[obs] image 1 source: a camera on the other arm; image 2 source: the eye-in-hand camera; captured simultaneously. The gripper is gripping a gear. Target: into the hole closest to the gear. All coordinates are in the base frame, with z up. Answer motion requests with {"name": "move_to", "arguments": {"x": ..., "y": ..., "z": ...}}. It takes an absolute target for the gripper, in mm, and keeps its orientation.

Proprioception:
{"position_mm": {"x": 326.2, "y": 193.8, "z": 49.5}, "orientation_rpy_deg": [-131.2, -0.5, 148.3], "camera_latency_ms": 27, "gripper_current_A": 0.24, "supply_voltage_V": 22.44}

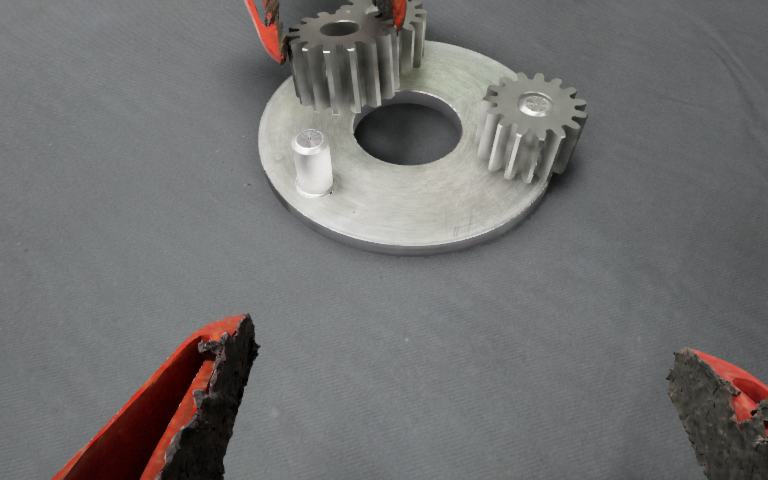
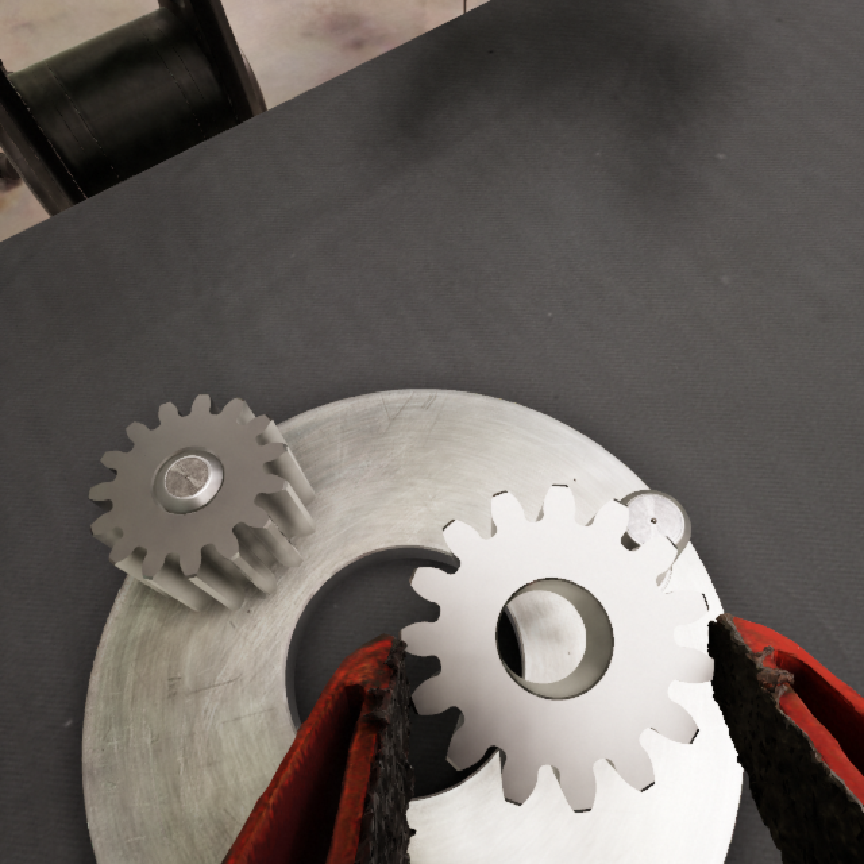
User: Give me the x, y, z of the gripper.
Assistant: {"x": 326.2, "y": 193.8, "z": 49.5}

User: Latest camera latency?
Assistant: 27 ms
